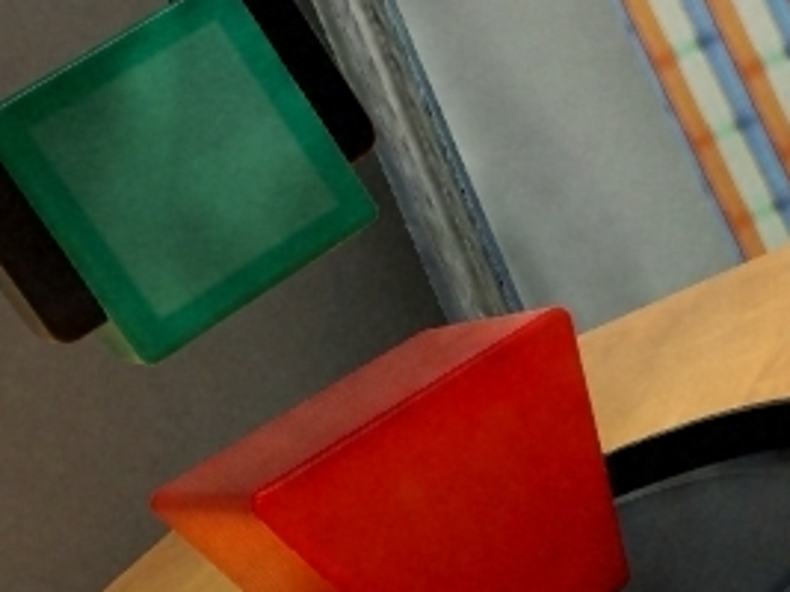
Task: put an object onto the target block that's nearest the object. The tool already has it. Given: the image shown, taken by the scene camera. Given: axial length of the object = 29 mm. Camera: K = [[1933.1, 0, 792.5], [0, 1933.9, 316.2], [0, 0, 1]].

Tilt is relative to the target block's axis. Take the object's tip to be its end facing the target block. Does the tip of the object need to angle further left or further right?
Further left

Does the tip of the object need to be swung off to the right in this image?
No.

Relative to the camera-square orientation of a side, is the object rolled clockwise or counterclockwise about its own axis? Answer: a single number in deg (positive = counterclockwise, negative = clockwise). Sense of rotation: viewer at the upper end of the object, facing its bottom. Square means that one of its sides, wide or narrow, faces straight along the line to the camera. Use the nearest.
9

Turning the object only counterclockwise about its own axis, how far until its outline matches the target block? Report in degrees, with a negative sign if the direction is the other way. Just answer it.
9

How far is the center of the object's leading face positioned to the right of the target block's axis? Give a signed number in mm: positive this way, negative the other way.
-3.7

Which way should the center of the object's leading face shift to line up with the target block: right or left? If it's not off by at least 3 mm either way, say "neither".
right

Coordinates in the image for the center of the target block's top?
[349, 401]

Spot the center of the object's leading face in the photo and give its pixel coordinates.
[246, 292]

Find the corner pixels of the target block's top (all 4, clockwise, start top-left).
[142, 497], [427, 326], [567, 300], [248, 498]

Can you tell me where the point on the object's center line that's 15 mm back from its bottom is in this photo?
[166, 174]

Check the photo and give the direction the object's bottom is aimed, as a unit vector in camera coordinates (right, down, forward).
[0.50, 0.83, 0.25]

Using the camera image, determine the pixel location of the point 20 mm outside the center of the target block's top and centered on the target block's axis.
[258, 241]

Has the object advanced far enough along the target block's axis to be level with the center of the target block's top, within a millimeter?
no

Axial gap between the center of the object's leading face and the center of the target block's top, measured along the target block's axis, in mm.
15.7 mm

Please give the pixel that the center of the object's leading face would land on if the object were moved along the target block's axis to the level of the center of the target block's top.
[318, 417]
